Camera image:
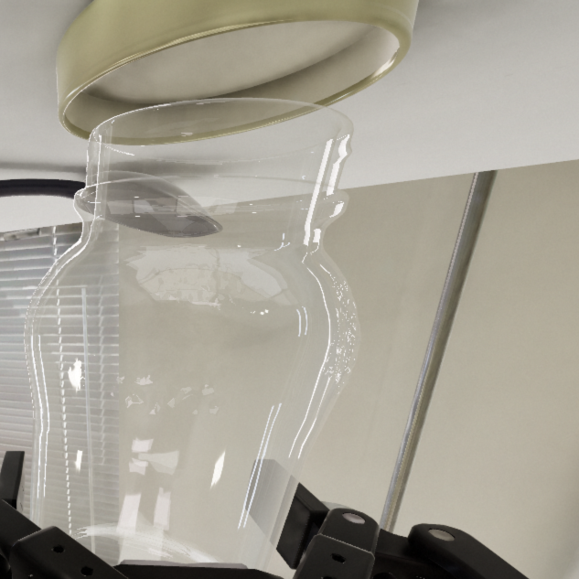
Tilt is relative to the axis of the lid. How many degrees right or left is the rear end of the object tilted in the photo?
7° left.

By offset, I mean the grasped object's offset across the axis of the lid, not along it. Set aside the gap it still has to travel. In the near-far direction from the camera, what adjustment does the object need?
Move it nearer the camera.

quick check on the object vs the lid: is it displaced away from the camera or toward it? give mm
away from the camera, 11.1 mm
